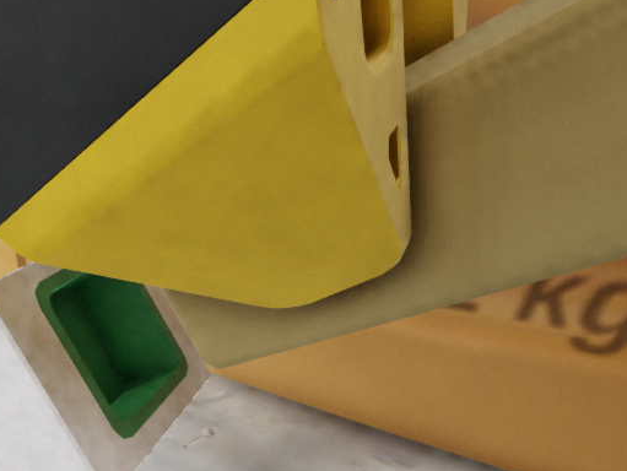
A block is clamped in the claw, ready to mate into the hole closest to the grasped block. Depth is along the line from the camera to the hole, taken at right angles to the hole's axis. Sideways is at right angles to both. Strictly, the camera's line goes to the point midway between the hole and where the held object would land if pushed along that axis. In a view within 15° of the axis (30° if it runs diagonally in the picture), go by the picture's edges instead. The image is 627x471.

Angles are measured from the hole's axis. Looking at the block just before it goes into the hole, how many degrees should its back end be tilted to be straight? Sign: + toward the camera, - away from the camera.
-6.5°
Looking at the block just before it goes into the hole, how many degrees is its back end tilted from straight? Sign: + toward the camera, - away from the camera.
+6.5°
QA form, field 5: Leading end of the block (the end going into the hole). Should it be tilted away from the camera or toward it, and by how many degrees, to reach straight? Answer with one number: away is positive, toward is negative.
-6.5°
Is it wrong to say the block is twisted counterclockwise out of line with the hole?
No
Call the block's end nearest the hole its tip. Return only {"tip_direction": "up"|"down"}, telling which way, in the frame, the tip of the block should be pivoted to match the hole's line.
{"tip_direction": "down"}
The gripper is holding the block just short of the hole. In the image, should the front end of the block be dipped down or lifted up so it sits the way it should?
down
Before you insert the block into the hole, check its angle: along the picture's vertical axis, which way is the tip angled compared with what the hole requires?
Up
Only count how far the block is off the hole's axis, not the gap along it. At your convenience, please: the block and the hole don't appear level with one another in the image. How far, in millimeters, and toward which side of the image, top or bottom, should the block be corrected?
Toward the bottom, 2.2 mm
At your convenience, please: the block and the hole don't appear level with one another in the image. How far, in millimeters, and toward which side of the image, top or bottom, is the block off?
Toward the top, 2.2 mm
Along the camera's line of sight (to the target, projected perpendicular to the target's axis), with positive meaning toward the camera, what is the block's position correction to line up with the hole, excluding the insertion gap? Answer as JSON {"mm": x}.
{"mm": -0.6}
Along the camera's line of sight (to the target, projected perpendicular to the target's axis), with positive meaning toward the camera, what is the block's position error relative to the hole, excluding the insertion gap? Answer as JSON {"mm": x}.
{"mm": 0.6}
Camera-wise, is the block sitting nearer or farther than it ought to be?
nearer
